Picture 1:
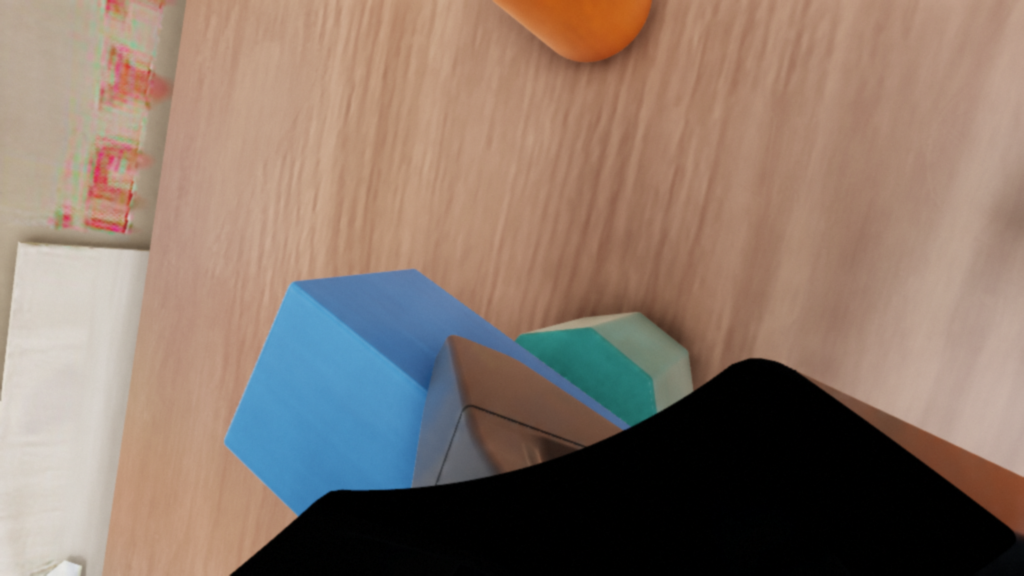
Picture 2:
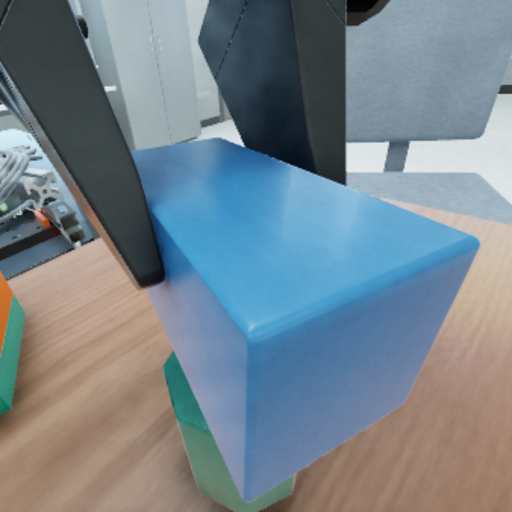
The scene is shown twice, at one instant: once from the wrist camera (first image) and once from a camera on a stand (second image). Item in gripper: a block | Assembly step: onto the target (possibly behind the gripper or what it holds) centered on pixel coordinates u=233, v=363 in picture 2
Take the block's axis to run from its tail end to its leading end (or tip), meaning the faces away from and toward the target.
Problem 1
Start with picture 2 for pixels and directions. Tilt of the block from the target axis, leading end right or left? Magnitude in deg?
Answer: 4° left
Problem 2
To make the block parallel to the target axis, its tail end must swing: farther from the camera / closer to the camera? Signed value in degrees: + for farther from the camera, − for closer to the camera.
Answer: -1
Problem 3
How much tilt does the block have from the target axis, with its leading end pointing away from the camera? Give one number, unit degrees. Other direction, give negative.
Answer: -1
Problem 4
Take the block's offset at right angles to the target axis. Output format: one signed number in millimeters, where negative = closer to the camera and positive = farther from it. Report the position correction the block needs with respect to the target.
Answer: 3
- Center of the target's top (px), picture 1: (565, 422)
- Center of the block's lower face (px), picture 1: (512, 437)
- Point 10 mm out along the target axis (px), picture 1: (546, 434)
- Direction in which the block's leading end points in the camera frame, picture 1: [0.44, -0.09, 0.89]
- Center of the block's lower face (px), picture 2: (228, 311)
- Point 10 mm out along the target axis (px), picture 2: (230, 337)
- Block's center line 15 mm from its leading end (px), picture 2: (227, 252)
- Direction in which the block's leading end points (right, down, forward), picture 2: [0.05, 0.86, 0.51]
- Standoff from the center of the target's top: 21 mm
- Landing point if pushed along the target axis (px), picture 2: (235, 373)
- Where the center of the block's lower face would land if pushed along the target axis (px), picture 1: (556, 410)
